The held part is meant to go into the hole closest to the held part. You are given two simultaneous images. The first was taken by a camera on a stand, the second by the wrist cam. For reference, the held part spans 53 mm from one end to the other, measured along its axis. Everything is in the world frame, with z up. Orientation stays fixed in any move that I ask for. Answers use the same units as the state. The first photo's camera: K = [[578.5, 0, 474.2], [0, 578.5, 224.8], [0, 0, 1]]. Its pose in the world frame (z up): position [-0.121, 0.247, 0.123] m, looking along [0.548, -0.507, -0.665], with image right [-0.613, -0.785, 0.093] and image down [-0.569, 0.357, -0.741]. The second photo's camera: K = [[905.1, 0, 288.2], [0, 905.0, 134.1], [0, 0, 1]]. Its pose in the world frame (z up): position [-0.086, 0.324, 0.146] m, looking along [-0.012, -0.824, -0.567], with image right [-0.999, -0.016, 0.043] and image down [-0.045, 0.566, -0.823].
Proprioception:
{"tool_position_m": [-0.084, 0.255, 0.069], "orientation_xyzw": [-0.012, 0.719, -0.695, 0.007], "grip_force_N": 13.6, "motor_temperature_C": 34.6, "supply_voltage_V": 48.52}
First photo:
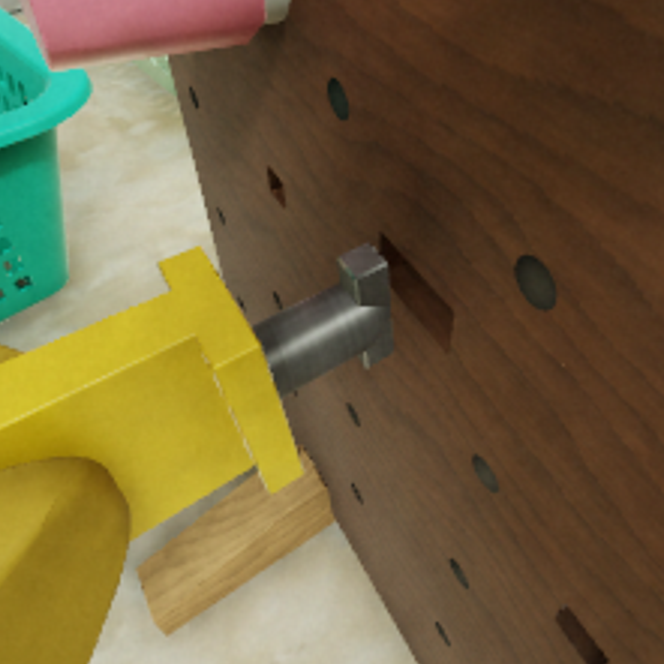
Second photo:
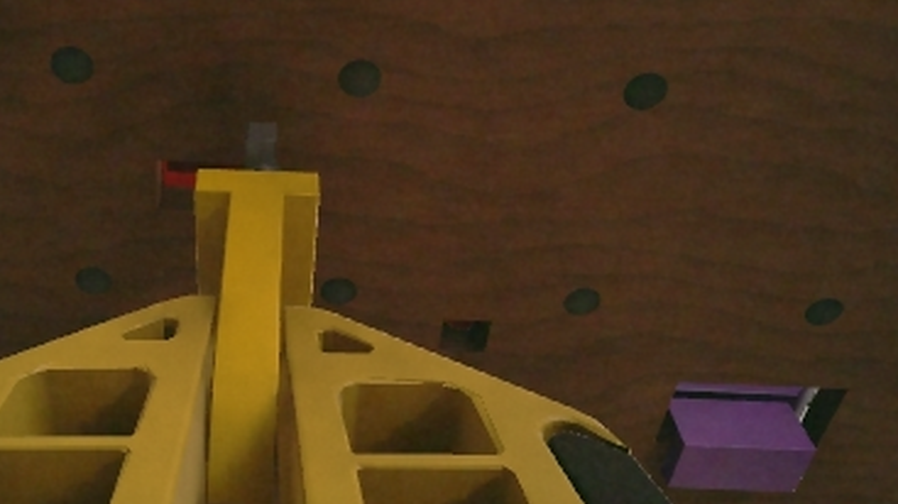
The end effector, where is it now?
[-0.084, 0.255, 0.069]
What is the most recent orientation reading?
[-0.012, 0.719, -0.695, 0.007]
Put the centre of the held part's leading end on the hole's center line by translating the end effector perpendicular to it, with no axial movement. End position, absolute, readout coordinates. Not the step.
[-0.077, 0.255, 0.059]
